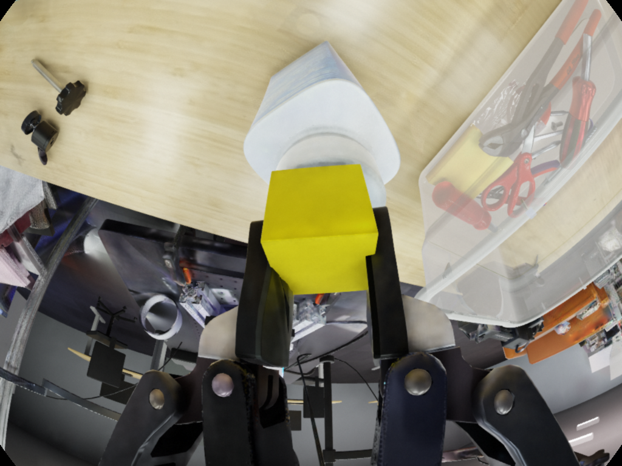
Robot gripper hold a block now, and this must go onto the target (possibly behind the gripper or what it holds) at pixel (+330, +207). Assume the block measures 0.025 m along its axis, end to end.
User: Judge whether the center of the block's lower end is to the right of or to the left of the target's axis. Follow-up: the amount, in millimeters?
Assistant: 3.3 mm left
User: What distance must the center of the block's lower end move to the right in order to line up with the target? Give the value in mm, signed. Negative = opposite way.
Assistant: 3.3
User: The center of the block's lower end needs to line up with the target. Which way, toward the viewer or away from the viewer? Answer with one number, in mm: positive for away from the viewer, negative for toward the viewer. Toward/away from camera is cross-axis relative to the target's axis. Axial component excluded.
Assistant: 7.5
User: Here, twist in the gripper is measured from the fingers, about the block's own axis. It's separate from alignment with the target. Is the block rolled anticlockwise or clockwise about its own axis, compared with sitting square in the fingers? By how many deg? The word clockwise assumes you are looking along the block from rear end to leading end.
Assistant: 6° clockwise
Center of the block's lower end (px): [319, 199]
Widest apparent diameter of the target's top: 115 px
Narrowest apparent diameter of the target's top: 85 px
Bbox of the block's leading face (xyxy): [271, 163, 360, 229]
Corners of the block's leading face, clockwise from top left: [271, 170], [360, 163], [357, 224], [285, 229]
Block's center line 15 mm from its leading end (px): [321, 237]
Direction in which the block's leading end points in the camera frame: [-0.01, -0.76, 0.65]
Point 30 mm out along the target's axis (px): [336, 285]
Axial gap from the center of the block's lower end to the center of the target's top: 4.1 mm
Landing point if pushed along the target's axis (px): [318, 191]
